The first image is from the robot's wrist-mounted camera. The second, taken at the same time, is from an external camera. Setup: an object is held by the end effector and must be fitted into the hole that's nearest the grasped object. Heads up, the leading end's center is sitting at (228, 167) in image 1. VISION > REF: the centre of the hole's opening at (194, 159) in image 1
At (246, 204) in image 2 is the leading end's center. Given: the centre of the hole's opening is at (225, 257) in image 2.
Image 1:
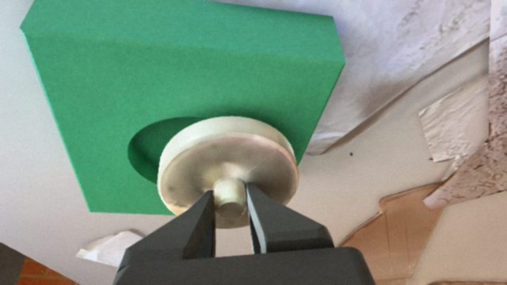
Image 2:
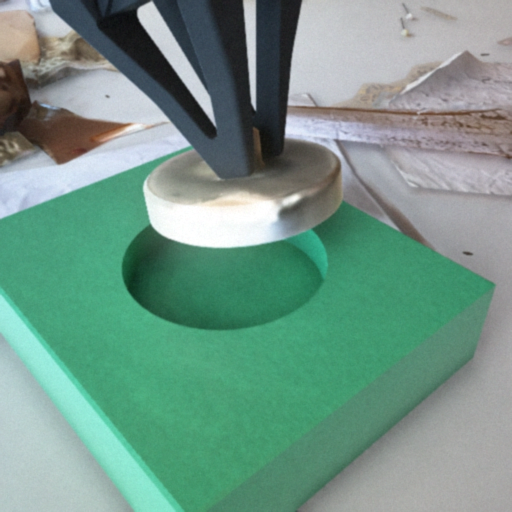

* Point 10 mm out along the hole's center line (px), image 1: (193, 175)
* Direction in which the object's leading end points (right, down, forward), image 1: [-0.10, -0.66, 0.74]
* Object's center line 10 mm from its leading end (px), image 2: (242, 178)
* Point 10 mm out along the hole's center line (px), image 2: (224, 234)
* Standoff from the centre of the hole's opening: 10.1 mm
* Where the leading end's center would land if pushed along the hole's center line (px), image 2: (246, 227)
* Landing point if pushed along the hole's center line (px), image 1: (228, 152)

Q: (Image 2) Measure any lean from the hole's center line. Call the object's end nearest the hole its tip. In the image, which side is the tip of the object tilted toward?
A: Right

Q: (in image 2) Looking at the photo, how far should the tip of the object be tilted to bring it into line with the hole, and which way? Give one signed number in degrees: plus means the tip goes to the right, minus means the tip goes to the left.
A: -6°

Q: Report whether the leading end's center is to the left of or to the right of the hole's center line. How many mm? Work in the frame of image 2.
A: Right, 7.9 mm

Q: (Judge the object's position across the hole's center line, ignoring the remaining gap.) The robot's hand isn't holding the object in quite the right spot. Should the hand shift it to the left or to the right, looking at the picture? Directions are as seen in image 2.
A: It should shift it to the left.

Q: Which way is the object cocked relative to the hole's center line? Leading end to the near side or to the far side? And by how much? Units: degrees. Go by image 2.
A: Near side, 10°

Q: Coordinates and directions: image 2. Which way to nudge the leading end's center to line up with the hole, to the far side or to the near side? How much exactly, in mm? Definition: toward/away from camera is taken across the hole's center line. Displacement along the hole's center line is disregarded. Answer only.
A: Near side, 17.7 mm

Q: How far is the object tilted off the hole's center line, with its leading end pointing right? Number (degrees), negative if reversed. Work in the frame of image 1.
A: -2

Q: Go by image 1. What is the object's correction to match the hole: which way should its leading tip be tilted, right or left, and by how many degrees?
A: Right, 2 degrees
